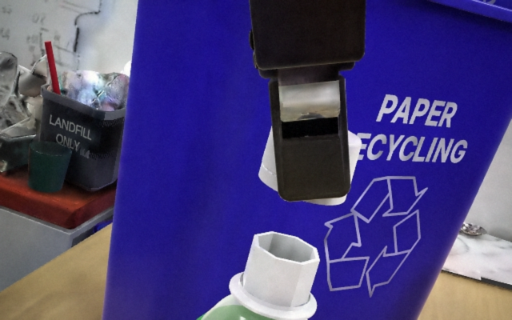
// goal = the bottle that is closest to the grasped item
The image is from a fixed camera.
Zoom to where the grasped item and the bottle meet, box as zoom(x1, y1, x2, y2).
zoom(180, 130, 370, 320)
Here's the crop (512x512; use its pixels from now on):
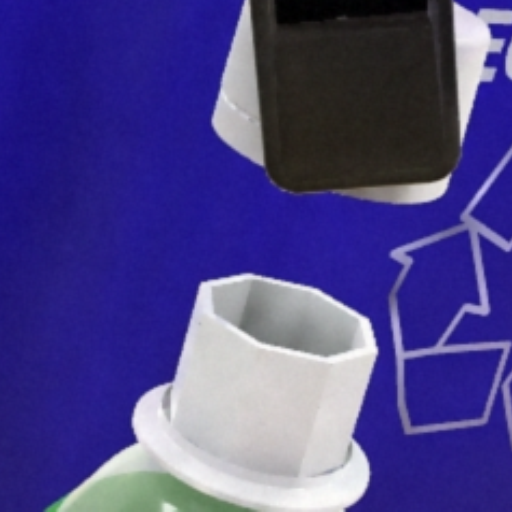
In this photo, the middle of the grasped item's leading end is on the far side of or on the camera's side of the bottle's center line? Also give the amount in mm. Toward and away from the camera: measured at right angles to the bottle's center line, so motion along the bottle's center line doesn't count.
6 mm to the camera's side
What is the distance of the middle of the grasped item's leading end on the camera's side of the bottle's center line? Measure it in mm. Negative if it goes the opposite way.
+6
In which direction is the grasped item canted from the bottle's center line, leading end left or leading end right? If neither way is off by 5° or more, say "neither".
neither
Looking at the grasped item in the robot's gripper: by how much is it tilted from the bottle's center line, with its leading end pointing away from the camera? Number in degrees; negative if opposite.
0
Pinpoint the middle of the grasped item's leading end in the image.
(328, 154)
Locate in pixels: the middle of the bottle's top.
(288, 316)
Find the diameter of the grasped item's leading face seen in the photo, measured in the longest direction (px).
244
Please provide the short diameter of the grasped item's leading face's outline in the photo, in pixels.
70
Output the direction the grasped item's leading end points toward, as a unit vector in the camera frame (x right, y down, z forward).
[-0.25, 0.93, 0.27]
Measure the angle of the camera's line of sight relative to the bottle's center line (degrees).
67
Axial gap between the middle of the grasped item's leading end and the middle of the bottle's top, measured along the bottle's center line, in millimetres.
25 mm
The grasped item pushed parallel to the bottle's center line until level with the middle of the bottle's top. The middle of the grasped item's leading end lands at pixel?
(277, 332)
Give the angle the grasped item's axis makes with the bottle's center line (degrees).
1
